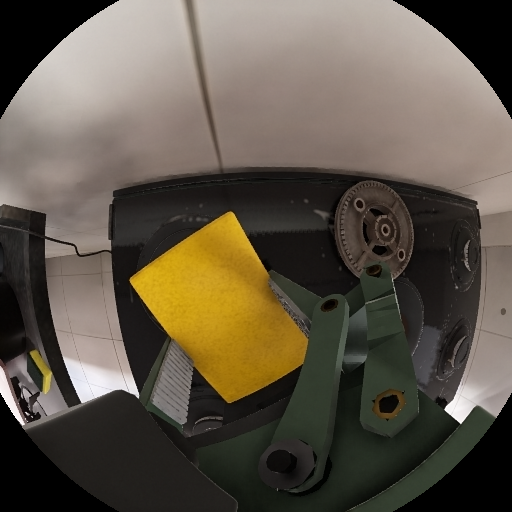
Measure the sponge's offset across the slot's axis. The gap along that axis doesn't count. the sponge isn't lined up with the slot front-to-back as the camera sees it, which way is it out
back, away from the camera
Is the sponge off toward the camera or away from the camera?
away from the camera
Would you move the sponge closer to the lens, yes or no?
Yes
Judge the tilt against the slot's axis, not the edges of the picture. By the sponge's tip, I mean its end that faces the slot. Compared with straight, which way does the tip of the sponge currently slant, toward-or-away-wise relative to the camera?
Away from the camera
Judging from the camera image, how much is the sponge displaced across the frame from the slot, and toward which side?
10 mm toward the left
